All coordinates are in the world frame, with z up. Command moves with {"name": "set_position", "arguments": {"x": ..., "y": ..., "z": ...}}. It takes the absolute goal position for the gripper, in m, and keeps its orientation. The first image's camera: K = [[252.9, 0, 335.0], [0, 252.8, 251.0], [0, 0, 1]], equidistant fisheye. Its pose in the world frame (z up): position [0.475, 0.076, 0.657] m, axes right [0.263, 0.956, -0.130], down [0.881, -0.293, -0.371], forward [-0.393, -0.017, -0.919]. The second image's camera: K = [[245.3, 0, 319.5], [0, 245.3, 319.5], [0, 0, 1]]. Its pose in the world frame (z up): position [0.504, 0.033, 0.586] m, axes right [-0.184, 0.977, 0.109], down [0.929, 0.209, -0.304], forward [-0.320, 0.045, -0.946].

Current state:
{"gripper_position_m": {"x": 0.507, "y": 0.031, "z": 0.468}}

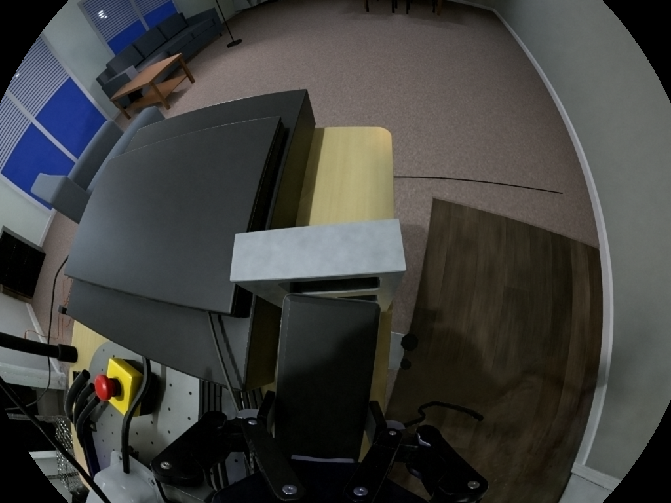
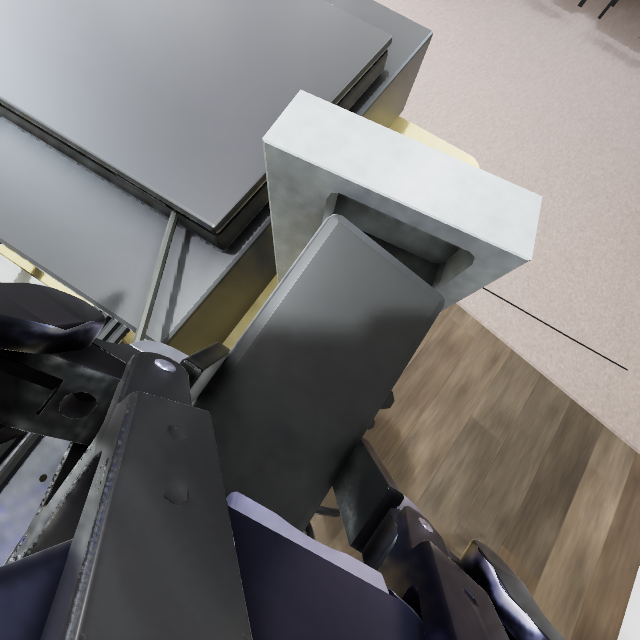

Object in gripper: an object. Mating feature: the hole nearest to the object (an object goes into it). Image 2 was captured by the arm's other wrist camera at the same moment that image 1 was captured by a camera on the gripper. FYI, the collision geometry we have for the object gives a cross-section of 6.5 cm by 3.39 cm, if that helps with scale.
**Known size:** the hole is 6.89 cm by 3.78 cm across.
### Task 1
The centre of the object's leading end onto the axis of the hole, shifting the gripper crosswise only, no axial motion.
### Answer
{"name": "set_position", "arguments": {"x": 0.507, "y": 0.031, "z": 0.471}}
